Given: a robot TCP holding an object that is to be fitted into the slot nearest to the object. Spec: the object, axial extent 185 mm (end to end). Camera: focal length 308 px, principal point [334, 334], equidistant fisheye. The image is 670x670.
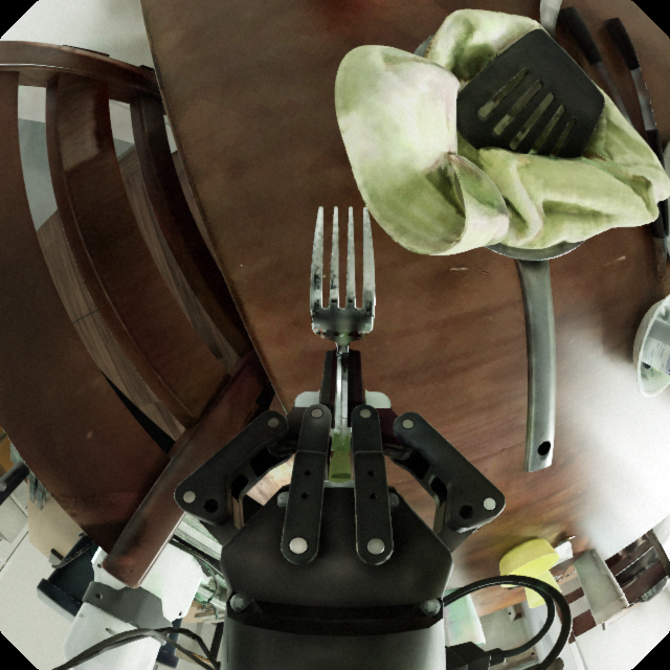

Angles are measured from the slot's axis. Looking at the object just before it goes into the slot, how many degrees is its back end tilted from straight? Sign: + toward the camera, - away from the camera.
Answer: +22°
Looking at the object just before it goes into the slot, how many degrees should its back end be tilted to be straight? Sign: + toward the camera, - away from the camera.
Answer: -22°
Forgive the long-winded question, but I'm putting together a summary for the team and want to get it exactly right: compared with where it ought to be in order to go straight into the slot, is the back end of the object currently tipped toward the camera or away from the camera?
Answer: Toward
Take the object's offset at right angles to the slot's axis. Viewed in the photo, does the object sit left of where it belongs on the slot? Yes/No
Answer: Yes
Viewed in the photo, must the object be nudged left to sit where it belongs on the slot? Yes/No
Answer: No
